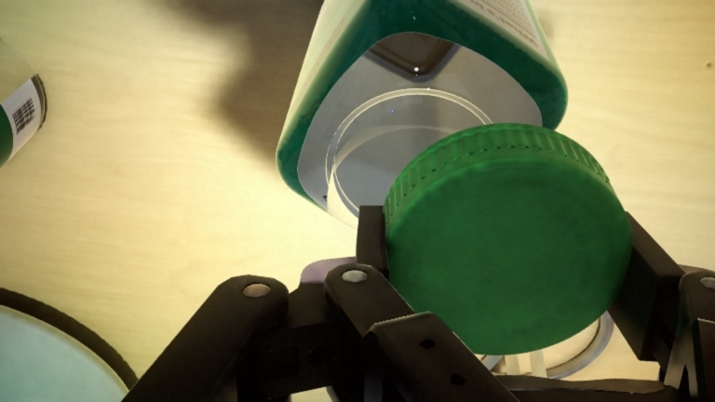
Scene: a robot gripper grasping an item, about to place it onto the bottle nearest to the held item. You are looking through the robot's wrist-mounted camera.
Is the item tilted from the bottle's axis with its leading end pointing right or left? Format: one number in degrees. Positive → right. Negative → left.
-2

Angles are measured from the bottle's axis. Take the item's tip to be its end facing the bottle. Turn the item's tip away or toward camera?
toward

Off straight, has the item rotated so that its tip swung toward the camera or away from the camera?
Away from the camera

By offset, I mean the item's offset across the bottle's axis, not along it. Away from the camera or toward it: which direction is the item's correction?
Away from the camera.

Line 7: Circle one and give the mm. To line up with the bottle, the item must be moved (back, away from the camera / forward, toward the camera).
Back, away from the camera, 4.1 mm
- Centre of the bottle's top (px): (415, 173)
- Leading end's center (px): (495, 227)
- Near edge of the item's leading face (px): (490, 123)
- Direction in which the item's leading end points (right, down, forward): [0.04, -0.53, 0.85]
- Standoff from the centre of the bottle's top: 34.4 mm
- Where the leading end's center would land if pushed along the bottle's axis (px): (483, 155)
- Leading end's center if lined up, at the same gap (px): (415, 245)
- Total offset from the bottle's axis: 21.4 mm
